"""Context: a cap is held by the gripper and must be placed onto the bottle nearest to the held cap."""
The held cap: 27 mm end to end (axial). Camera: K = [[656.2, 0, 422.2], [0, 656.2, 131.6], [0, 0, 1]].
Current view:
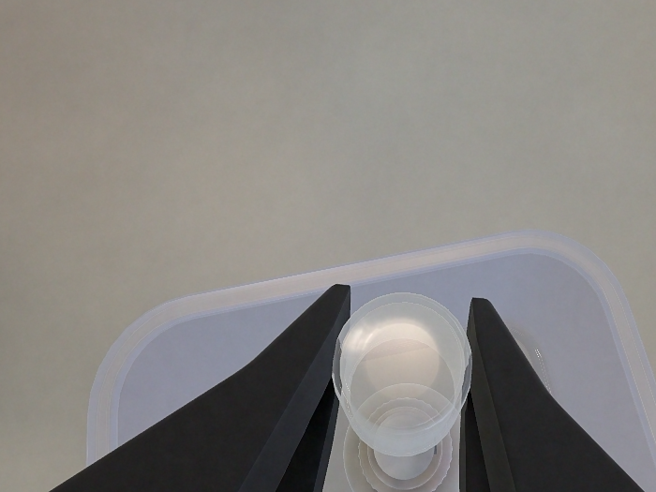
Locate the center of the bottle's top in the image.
(403, 444)
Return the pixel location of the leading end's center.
(402, 392)
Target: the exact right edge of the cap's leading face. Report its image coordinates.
(460, 392)
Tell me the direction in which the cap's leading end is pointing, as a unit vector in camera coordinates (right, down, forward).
[-0.03, 0.52, 0.85]
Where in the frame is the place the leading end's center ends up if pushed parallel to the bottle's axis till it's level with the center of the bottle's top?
(404, 406)
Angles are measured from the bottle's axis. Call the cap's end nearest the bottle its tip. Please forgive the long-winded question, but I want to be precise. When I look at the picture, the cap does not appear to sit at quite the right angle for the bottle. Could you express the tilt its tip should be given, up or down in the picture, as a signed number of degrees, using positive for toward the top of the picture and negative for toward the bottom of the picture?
+4°
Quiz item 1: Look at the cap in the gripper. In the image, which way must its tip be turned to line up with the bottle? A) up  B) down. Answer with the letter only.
A
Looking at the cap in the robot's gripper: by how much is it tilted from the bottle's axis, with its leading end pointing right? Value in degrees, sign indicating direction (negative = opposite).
-1
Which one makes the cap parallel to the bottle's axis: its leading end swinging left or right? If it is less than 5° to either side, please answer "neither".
neither
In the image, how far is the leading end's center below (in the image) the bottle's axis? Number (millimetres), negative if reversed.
-7.9
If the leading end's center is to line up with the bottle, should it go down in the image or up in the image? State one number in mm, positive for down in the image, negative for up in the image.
7.9
